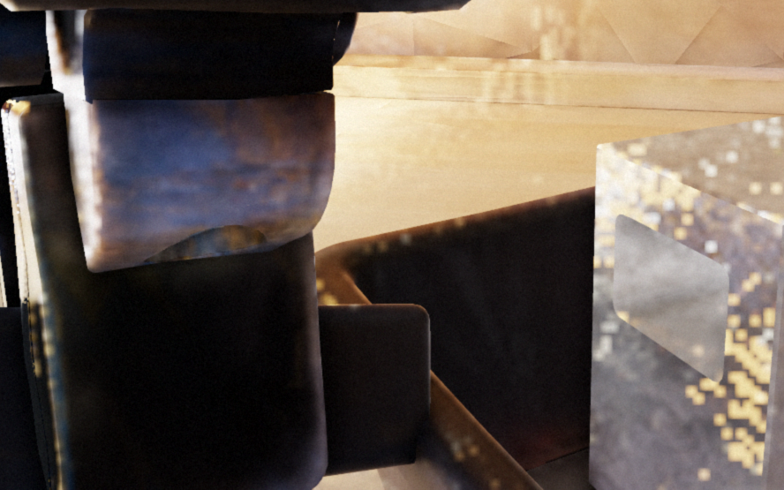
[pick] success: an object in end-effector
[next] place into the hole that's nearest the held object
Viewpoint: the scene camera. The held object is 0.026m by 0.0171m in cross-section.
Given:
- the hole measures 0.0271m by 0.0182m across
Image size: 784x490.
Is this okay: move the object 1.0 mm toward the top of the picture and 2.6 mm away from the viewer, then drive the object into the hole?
No. Tilt the object's tail end 10 degrees toward the bottom of the picture and 13 degrees away from the viewer, pivoting on its leading end. Twist it 24 degrees clockwise, as seen from its tail end. Then make that move, and guide it straight in.
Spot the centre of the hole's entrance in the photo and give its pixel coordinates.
x=665, y=292
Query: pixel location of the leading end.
x=379, y=379
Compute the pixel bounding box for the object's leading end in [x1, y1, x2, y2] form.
[330, 303, 437, 462]
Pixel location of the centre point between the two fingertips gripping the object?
x=151, y=438
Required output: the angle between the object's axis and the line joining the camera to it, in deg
61 degrees
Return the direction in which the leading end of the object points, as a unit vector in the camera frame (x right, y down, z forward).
[0.76, 0.12, 0.64]
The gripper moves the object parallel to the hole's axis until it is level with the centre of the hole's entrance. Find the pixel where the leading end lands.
x=676, y=296
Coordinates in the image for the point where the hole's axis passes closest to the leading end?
x=372, y=373
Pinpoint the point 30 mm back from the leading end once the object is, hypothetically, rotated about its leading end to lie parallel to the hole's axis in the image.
x=100, y=458
